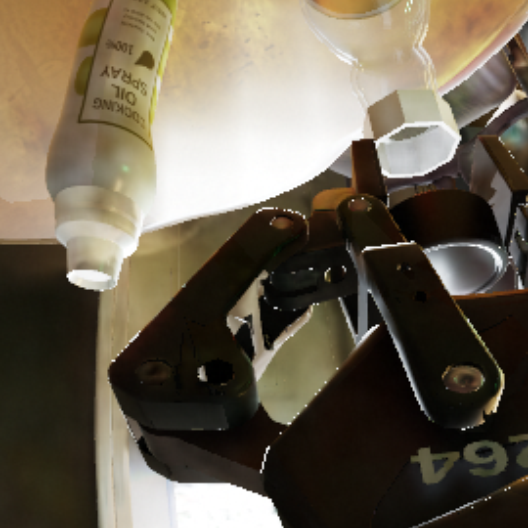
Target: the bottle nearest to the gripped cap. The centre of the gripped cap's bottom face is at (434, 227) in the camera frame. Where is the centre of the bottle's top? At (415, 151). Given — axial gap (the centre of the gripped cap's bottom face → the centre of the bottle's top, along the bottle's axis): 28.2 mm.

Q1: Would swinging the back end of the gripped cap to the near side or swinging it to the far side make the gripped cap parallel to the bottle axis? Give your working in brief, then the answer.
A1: Leading end at (434, 227)
10 mm back along its center line: (440, 256)
If it were straight, that would be at (442, 258)
The difference has a component of 2.2 px to the near side
At about 1.4 px/mm, that's 2.2 / 1.4 = 1.6 mm
Its back end leans asin(1.6 / 10) = 9° that way, so its leading end points to the far side
Final answer: Far side

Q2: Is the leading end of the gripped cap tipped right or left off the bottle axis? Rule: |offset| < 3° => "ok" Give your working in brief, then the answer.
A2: Leading end at (434, 227)
10 mm back along its center line: (440, 256)
If it were straight, that would be at (442, 258)
The difference has a component of 1.3 px left
At about 3.61 px/mm, that's 1.3 / 3.61 = 0.4 mm
Its back end leans asin(0.4 / 10) = 2° that way, so its leading end points right
Final answer: ok

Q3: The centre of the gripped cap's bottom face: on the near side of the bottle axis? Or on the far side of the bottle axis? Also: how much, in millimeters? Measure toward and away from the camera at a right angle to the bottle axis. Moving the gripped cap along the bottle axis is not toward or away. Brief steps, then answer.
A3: Leading end at (434, 227), bottle at (415, 151)
Gap along the axis ≈ 28.2 mm
Pushed straight on, it lands at (413, 149)
Its miss has a component of 1.5 px to the near side
Scale that way ≈ 1.8 px/mm
Offset = 1.5 / 1.8 = 0.8 mm
Final answer: Near side, 0.8 mm

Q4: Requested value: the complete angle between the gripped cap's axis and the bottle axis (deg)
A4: 9°
